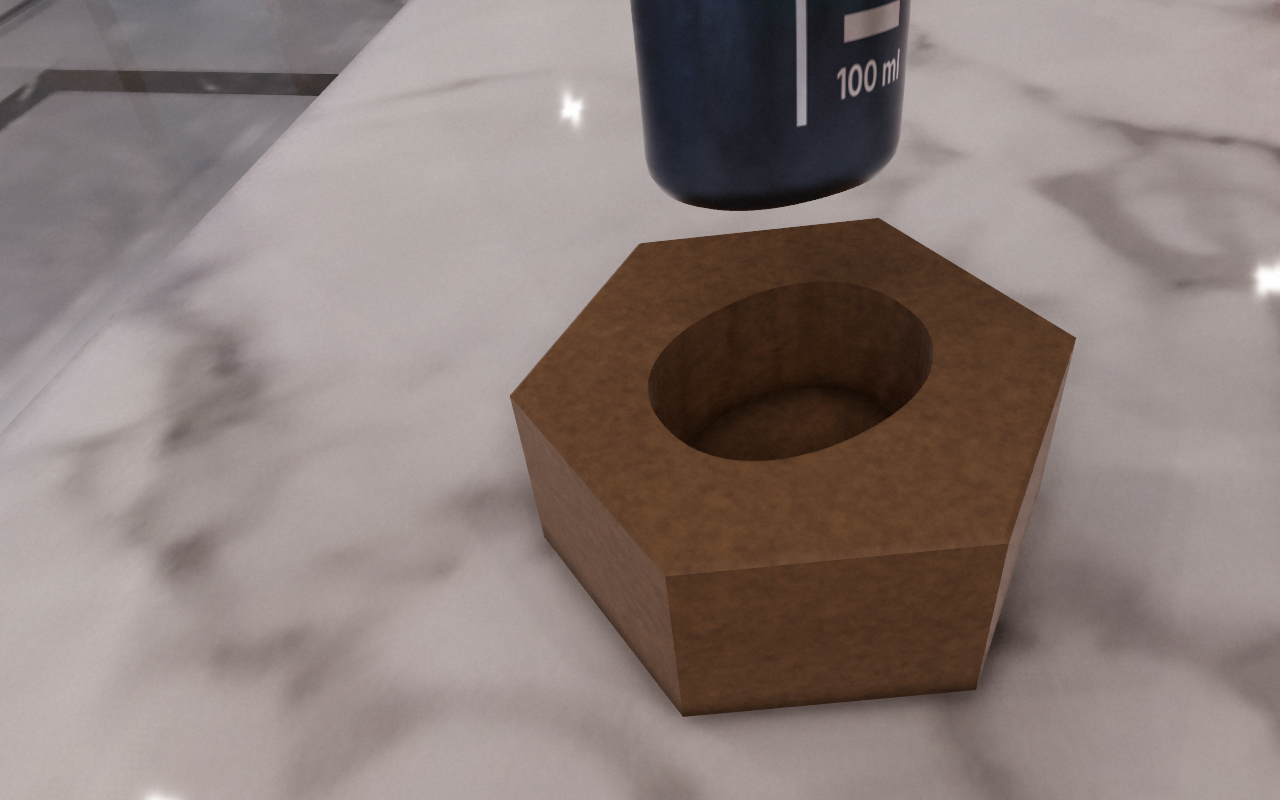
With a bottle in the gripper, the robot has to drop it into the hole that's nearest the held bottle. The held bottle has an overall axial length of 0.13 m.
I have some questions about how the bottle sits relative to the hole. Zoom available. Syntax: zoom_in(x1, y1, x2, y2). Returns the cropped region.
zoom_in(470, 0, 1250, 780)
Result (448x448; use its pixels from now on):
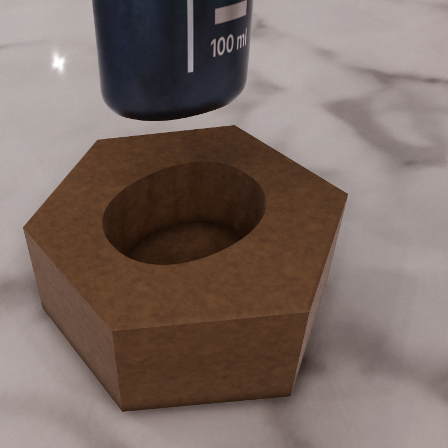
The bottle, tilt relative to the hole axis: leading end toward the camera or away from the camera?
toward
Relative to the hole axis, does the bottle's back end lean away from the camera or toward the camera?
away
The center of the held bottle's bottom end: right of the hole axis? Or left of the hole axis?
left
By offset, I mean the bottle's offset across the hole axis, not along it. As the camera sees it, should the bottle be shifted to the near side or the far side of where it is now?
the near side
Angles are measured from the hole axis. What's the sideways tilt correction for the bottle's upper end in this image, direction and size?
Left, 2°
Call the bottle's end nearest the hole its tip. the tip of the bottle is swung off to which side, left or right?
left
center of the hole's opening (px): x=184, y=208
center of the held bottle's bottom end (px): x=173, y=100
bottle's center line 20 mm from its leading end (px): x=175, y=18
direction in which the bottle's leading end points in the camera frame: [0.05, 0.84, 0.53]
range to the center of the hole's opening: 15.1 cm
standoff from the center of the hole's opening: 20.0 mm
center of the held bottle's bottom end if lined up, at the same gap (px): x=184, y=142
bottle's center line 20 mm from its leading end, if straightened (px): x=172, y=23
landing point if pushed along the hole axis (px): x=174, y=164
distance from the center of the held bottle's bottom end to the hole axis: 18.6 mm
